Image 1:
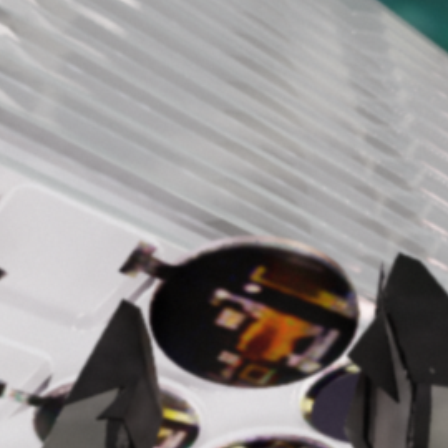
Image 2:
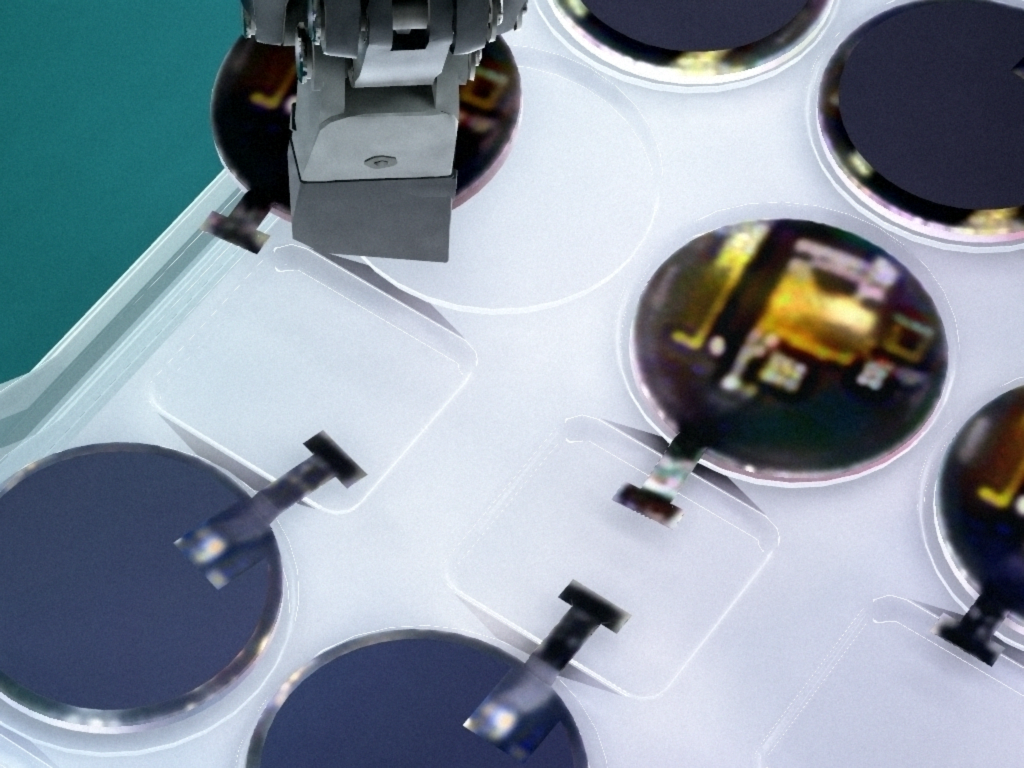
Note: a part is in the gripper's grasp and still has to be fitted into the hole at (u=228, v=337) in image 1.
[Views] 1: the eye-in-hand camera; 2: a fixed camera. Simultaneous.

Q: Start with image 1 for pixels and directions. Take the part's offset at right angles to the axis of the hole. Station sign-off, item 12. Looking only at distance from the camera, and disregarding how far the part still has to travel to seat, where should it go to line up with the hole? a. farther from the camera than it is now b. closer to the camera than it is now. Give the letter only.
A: a
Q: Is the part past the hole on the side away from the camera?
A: No
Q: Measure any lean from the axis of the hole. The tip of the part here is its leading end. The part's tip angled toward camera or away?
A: away
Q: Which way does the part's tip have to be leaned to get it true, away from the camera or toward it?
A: Toward
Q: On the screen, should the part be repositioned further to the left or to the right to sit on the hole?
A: It should be repositioned further to the left.
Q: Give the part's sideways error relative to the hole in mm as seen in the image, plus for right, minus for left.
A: +6.1 mm
